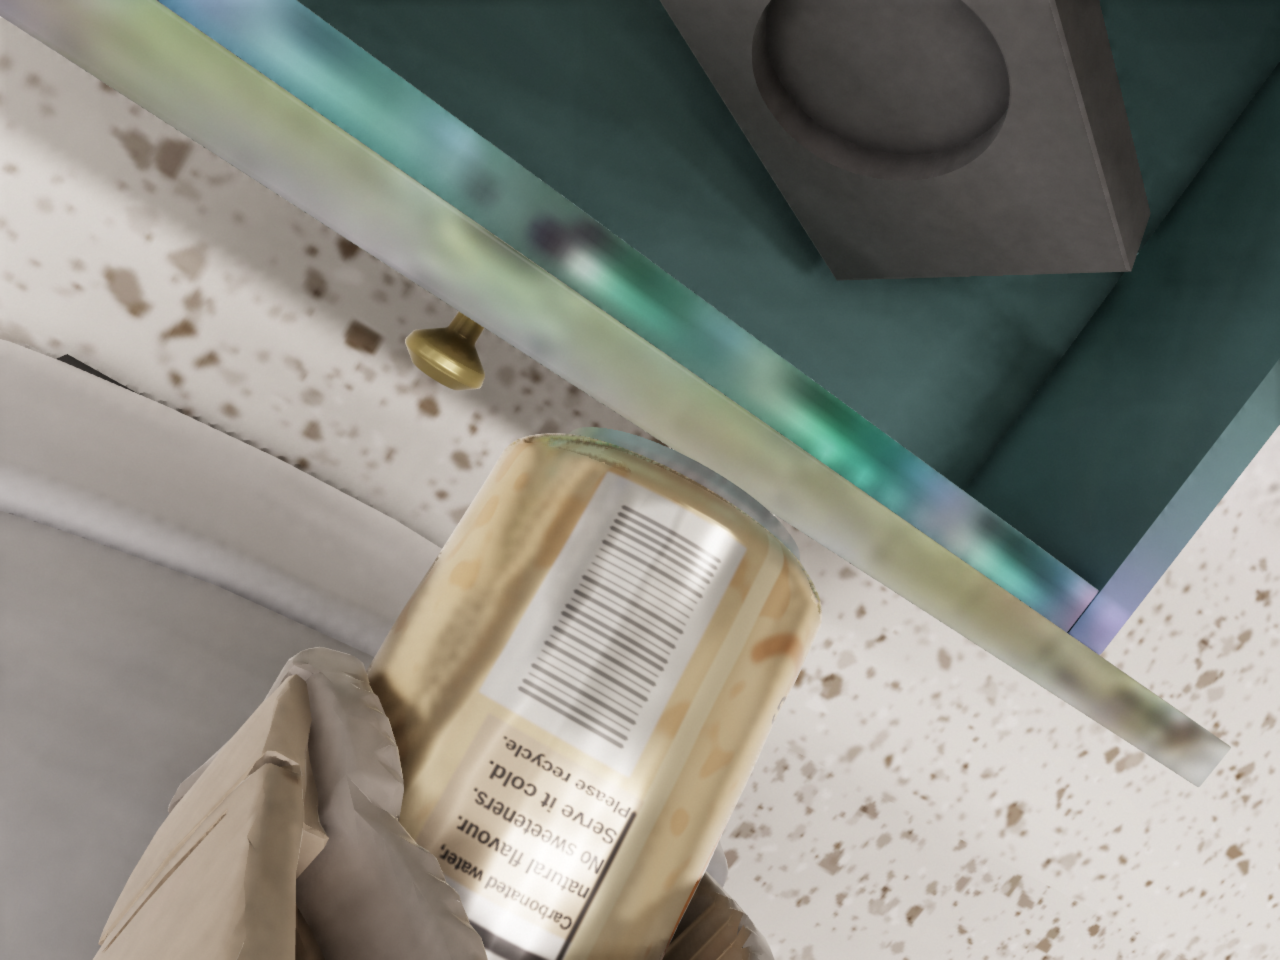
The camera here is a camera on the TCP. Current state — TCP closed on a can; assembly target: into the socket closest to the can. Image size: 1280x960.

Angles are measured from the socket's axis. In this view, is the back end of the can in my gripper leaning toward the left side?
Yes
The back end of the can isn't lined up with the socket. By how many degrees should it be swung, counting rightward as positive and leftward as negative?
+3.4°
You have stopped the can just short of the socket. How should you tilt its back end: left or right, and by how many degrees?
Right, 3.4°
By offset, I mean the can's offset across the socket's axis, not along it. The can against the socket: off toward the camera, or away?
toward the camera
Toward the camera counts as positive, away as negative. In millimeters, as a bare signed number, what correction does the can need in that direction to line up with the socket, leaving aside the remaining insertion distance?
-33.1
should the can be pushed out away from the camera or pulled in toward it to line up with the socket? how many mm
pushed out away from the camera, 33.1 mm
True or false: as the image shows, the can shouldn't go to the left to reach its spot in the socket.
False
